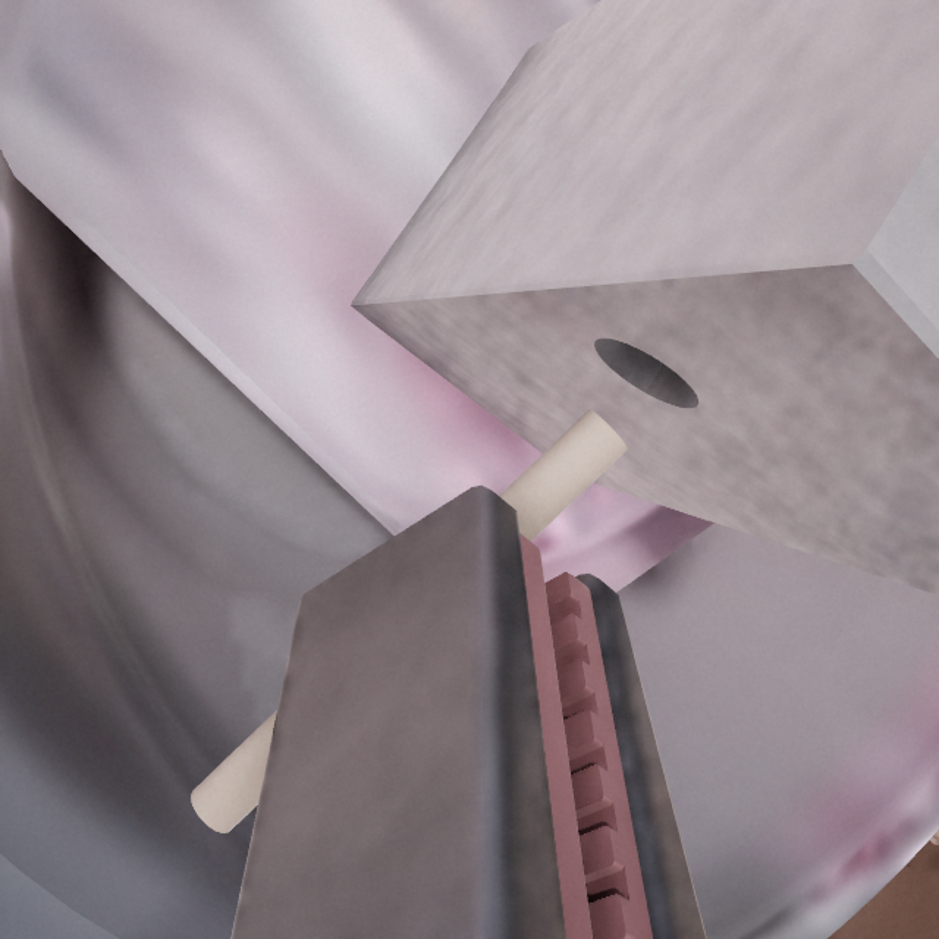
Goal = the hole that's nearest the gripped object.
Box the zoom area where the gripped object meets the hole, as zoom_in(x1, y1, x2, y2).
zoom_in(490, 280, 780, 570)
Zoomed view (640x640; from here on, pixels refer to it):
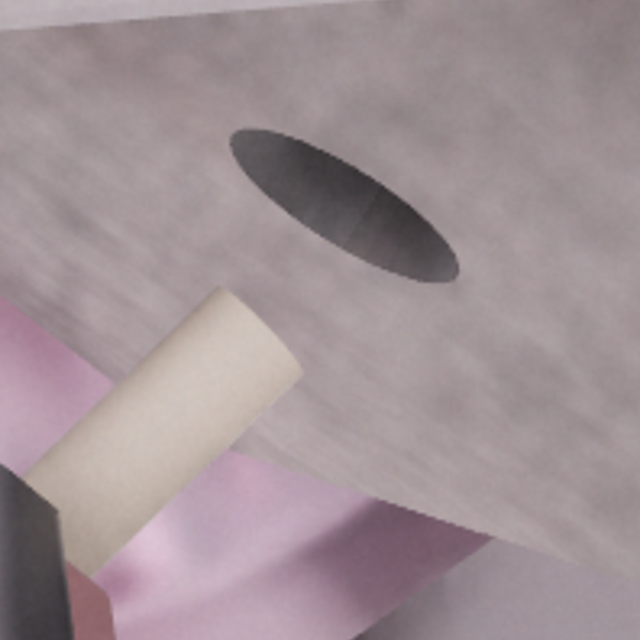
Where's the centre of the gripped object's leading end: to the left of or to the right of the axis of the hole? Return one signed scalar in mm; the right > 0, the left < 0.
-0.1
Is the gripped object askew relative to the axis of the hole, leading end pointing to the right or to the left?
Right
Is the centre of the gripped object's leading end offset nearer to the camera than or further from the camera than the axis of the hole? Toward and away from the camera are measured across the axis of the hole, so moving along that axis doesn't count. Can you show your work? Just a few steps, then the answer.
Leading end at [259, 330], hole at [342, 207]
Gap along the axis ≈ 5.3 mm
Pushed straight in, it lands at [331, 220]
Its miss has a component of 16.5 px further from the camera
Scale that way ≈ 7.34 px/mm
Offset = 16.5 / 7.34 = 2.2 mm
Answer: Further
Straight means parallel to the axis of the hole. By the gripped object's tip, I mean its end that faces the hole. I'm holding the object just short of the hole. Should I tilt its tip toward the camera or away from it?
Away from the camera.
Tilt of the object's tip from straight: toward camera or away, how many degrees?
Toward, 5°
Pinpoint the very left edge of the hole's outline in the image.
[230, 137]
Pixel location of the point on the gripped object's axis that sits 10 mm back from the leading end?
[76, 507]
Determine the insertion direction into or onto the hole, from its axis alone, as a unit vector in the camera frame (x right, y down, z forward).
[0.55, -0.83, 0.09]
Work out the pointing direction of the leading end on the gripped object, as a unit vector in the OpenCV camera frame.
[0.72, -0.69, -0.02]
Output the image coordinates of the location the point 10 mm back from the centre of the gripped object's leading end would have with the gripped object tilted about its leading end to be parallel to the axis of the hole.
[121, 543]
